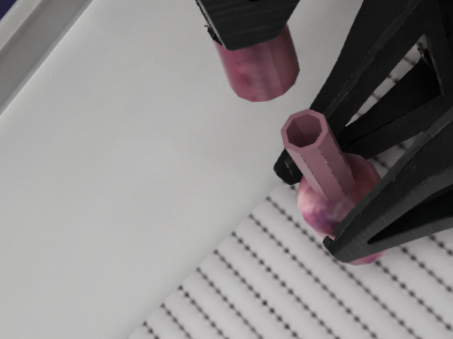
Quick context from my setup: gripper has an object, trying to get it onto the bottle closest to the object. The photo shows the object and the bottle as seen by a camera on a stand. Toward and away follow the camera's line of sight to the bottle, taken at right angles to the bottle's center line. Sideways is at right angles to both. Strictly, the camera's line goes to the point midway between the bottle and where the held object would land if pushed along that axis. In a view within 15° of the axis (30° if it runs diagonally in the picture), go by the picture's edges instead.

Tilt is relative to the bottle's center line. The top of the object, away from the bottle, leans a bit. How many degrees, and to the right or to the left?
9° to the right
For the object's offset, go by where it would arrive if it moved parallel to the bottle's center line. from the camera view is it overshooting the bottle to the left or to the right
to the left
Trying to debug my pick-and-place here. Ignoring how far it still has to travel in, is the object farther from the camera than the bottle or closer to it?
Farther
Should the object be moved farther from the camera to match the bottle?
No
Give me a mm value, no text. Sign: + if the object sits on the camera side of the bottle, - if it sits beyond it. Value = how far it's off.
-7
